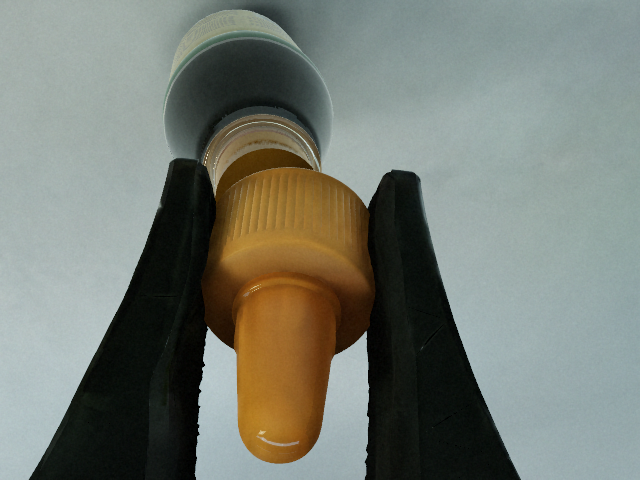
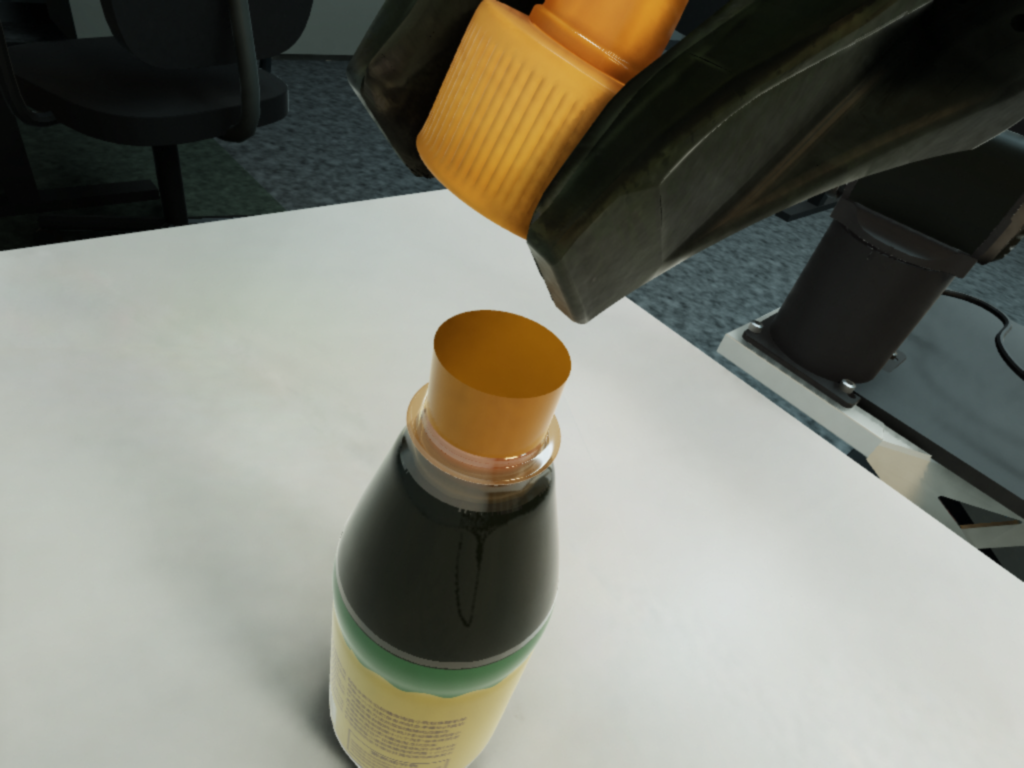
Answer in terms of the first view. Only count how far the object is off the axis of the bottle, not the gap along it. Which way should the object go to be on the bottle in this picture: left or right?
left
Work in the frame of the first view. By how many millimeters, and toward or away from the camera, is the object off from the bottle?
4.6 mm toward the camera.
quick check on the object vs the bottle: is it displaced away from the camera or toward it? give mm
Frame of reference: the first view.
toward the camera, 4.6 mm
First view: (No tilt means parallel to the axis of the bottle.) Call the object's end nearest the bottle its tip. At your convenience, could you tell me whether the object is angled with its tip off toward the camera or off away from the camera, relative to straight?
Toward
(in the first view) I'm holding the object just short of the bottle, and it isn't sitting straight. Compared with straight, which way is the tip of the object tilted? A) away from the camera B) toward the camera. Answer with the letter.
B
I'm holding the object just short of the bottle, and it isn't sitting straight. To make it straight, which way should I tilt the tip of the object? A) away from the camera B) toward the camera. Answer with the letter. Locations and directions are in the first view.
A
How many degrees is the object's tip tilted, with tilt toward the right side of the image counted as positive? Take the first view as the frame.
12.4°
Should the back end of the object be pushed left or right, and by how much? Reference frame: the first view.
Right, 12.4°
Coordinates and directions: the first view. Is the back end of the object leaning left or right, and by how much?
Left, 12.4°
